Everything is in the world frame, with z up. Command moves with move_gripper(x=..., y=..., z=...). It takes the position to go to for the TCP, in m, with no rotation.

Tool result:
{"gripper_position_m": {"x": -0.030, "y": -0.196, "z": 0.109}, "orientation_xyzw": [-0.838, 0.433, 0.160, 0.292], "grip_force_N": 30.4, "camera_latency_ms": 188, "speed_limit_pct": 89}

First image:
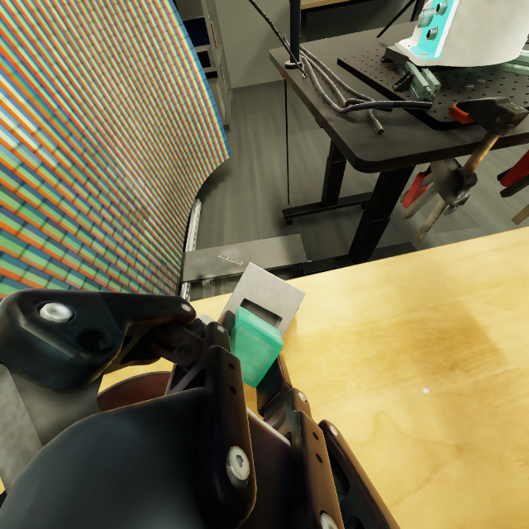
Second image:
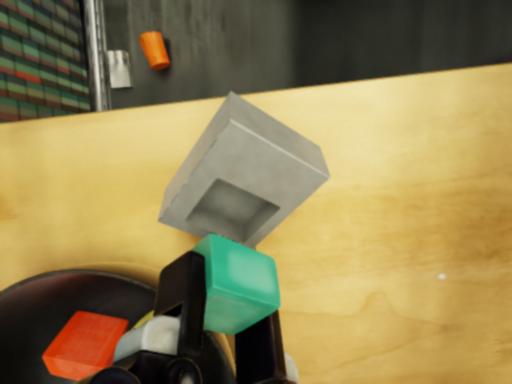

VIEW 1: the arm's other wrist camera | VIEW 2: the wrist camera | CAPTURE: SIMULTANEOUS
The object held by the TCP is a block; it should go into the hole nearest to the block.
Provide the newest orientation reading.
[-0.838, 0.433, 0.160, 0.292]
